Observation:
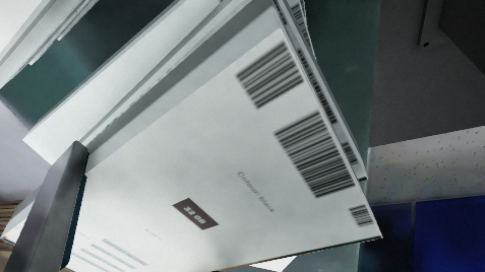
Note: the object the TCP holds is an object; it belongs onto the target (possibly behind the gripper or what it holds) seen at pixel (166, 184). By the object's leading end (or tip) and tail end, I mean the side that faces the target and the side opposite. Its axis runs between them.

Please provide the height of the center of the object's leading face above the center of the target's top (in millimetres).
12.7
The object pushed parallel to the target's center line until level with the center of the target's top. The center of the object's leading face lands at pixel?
[160, 181]
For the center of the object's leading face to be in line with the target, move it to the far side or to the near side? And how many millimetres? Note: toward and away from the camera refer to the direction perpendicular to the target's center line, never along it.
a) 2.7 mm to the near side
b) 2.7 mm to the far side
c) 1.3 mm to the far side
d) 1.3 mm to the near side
c
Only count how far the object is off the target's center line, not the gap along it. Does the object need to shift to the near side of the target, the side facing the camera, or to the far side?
far
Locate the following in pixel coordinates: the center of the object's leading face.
[155, 198]
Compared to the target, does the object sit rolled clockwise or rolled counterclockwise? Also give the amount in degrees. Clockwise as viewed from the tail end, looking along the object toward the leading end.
2 deg clockwise
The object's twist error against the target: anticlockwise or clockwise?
The twist error is clockwise.
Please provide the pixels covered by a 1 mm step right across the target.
1.8
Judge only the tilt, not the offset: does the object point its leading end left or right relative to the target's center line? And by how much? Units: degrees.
5 deg left
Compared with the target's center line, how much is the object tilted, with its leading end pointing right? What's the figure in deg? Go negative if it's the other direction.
-5
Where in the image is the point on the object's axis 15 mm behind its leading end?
[151, 222]
